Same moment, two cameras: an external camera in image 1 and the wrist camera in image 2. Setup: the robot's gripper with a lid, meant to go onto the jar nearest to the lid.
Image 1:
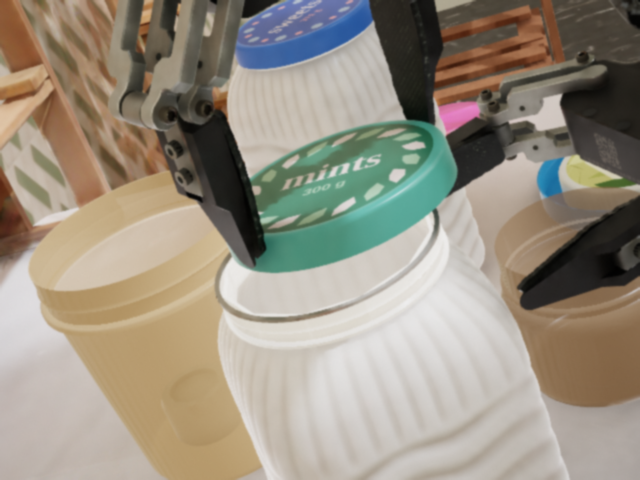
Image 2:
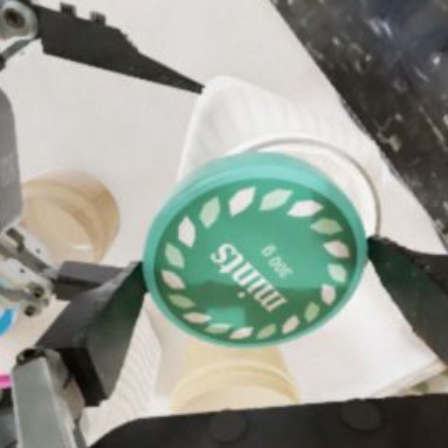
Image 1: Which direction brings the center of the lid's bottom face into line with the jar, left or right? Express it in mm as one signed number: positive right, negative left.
-11.1

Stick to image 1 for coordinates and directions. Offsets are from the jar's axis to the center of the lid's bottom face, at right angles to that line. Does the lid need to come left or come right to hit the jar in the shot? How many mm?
Left, 11.1 mm

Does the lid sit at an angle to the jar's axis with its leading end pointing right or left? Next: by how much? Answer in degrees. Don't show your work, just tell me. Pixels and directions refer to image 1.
2° right

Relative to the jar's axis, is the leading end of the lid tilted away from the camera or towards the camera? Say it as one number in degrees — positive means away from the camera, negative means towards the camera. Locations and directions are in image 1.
-4

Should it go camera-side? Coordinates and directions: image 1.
Yes.

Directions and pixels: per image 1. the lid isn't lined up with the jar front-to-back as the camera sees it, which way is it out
back, away from the camera
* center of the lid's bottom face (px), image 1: (341, 205)
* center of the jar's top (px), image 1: (324, 248)
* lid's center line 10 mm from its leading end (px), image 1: (332, 182)
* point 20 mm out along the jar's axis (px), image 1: (306, 201)
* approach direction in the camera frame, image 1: [0.32, 0.83, 0.46]
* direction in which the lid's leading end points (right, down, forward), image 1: [0.36, 0.84, 0.40]
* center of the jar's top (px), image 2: (283, 241)
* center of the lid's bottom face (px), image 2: (252, 258)
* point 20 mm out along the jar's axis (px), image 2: (293, 264)
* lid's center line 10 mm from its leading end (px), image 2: (255, 272)
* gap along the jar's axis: 8.5 mm
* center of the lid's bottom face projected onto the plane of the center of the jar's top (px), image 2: (250, 248)
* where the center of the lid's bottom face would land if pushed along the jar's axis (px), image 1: (348, 225)

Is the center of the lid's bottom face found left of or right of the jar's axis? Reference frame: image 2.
left

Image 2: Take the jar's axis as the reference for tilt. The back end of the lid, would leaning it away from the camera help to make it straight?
No

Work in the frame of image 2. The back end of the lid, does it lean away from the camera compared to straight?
Yes
